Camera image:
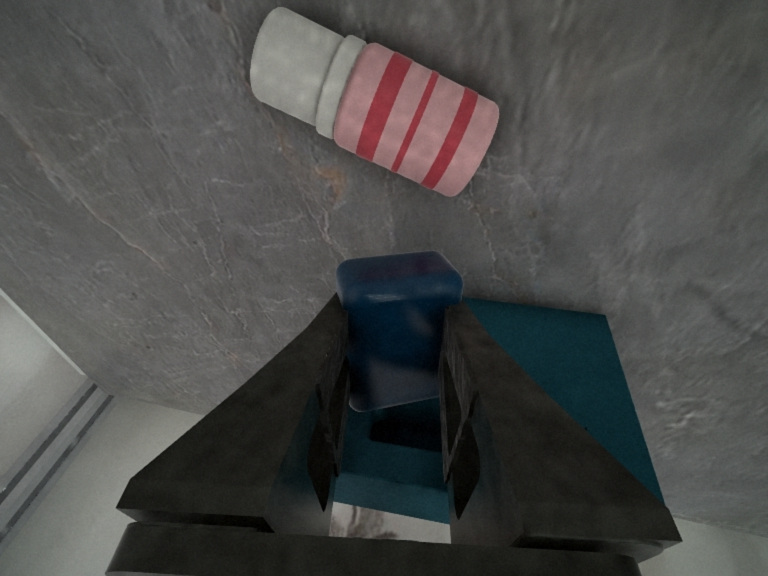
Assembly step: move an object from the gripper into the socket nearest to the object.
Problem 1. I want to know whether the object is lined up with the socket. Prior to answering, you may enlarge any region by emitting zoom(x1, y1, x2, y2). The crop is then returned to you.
zoom(260, 220, 530, 490)
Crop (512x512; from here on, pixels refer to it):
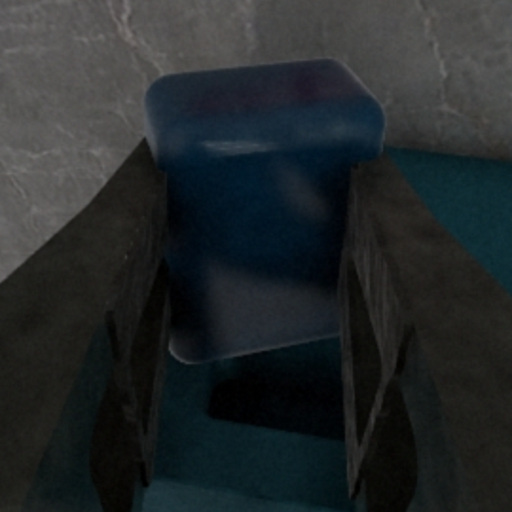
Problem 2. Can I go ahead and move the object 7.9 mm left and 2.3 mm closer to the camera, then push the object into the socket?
Not yet. That move goes the wrong way. Tilt the object's back end 14° closer to the camera, pivoting on its leading end. Twist it 25° clockwise, as seen from its back end. Move the object 7.9 mm right and 2.3 mm closer to the camera. Then slide it straight in.
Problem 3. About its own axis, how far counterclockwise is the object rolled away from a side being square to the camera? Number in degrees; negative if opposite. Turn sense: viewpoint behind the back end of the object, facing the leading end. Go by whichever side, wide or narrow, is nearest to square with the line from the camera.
+18
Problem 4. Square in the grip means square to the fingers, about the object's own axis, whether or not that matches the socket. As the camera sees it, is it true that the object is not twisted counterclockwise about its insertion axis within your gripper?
No
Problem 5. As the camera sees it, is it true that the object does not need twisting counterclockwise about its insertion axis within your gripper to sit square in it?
Yes
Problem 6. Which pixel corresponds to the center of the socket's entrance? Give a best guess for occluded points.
(290, 375)
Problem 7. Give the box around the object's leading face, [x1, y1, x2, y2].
[159, 269, 355, 373]
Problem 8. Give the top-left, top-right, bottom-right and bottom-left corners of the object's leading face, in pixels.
(159, 297), (318, 269), (355, 337), (178, 373)
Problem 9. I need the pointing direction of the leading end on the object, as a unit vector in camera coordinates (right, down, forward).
[-0.01, 0.86, 0.51]
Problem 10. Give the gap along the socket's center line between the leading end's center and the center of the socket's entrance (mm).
17.3 mm
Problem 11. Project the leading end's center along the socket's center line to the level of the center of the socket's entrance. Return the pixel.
(252, 360)
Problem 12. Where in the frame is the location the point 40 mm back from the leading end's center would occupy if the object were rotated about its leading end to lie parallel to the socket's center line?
(260, 178)
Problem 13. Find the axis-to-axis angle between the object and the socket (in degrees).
14°
